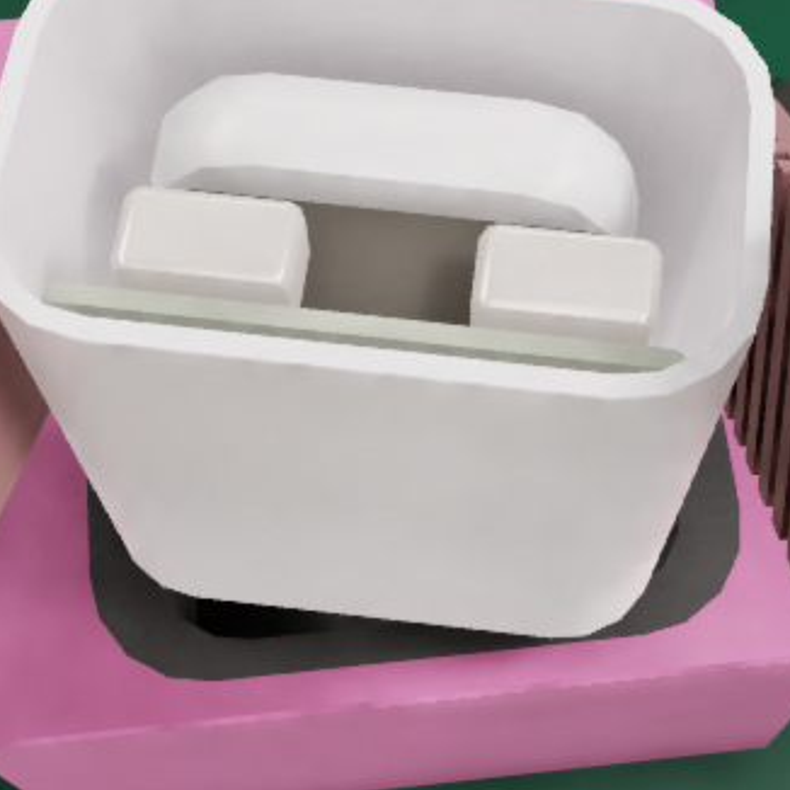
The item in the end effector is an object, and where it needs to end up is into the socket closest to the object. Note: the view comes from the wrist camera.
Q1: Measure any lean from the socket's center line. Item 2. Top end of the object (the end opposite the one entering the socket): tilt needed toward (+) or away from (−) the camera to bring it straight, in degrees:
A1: 2°
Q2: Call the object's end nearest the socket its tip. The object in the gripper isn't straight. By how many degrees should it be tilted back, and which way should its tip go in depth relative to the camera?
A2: 2°, tip away from the camera
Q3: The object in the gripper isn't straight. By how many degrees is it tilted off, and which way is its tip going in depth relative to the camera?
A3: 2°, tip toward the camera
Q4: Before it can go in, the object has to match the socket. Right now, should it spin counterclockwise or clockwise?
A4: counterclockwise
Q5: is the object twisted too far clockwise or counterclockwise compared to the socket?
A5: clockwise
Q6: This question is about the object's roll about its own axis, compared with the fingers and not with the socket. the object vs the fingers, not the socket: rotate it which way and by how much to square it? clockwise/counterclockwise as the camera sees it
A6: counterclockwise, 8°
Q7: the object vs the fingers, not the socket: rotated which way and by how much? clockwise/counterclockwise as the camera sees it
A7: clockwise, 8°
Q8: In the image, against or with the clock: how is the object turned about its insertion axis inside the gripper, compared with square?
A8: with the clock
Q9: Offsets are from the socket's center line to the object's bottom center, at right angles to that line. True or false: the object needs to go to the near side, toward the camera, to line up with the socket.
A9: False
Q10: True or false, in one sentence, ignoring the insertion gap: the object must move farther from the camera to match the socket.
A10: True, it must move farther from the camera.
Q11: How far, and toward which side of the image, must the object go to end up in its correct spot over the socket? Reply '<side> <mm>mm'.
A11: right 1.2mm
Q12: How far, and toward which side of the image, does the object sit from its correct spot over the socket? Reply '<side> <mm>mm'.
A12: left 1.2mm
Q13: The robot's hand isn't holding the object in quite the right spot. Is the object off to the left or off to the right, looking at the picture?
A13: It's off to the left.
